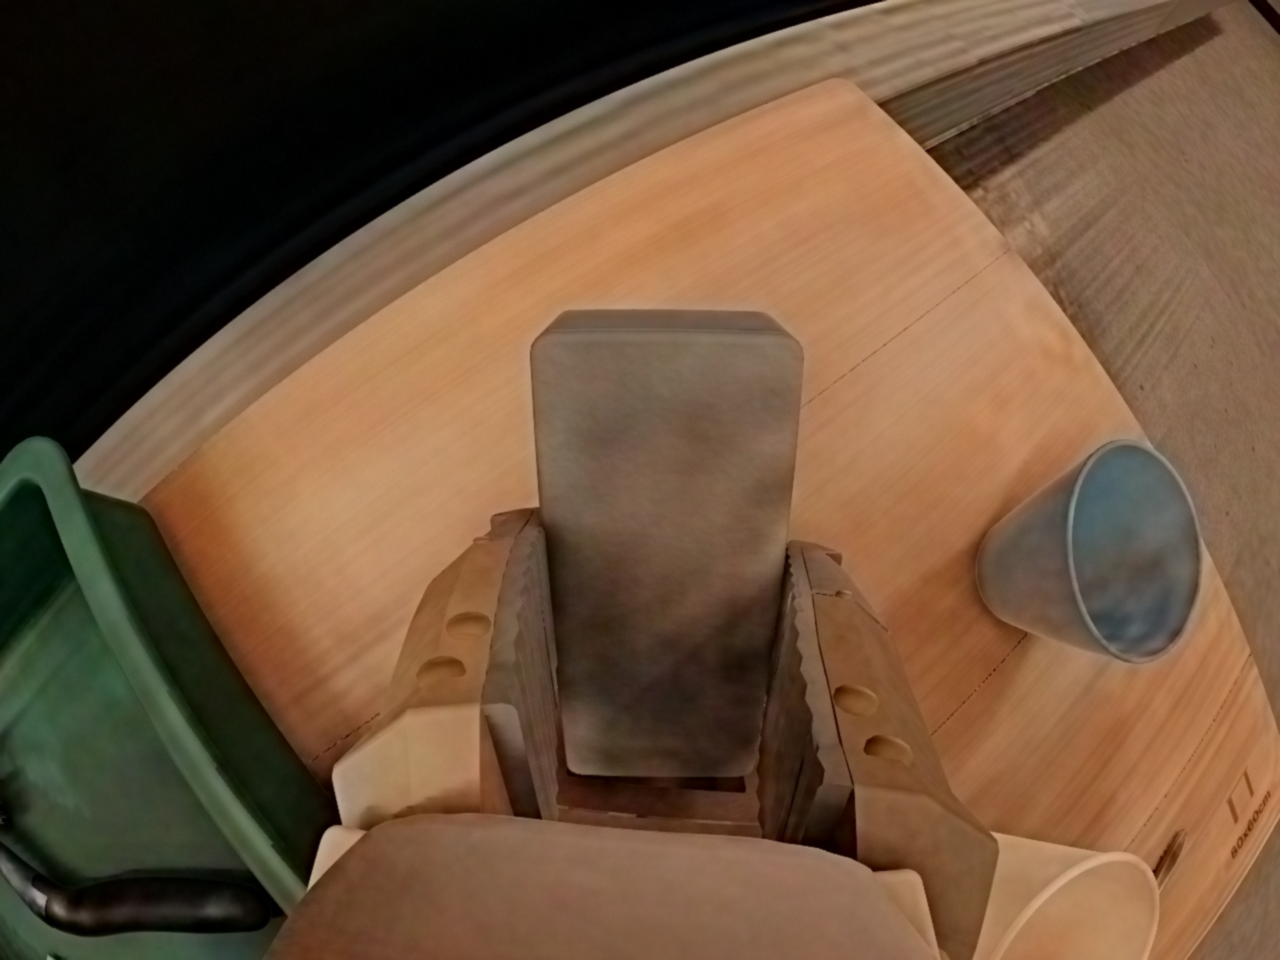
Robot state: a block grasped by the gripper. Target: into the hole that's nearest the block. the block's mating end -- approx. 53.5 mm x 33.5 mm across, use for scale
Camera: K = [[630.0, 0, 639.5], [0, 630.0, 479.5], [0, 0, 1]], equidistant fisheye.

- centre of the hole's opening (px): [656, 748]
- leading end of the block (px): [660, 737]
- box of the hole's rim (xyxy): [565, 705, 747, 793]
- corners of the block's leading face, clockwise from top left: [582, 698], [739, 700], [749, 778], [570, 776]
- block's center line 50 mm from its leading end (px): [664, 606]
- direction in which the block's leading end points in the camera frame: [0.00, 0.92, 0.40]
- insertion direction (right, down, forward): [-0.15, 0.94, 0.30]
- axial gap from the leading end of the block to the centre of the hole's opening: 0.7 cm
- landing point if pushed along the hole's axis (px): [656, 755]

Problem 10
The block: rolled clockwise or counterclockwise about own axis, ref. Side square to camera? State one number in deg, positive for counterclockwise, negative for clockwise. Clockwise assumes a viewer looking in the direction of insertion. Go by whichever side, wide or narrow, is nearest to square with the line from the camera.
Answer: 1

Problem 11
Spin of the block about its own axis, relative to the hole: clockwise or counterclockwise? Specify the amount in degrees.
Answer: clockwise, 1°

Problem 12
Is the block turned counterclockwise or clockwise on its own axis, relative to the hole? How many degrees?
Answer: clockwise, 1°

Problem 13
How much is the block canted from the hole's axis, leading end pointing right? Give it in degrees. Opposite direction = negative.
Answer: 8

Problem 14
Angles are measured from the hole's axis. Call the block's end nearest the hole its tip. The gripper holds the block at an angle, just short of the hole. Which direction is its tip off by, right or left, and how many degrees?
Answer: Right, 8 degrees

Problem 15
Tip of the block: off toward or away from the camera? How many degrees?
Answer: Away, 8°

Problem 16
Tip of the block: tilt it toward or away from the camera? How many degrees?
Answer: Toward, 8°

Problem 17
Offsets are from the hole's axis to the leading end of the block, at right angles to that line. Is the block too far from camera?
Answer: No

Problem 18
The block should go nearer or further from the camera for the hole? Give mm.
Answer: Further, 3 mm.
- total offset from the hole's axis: 0.3 cm
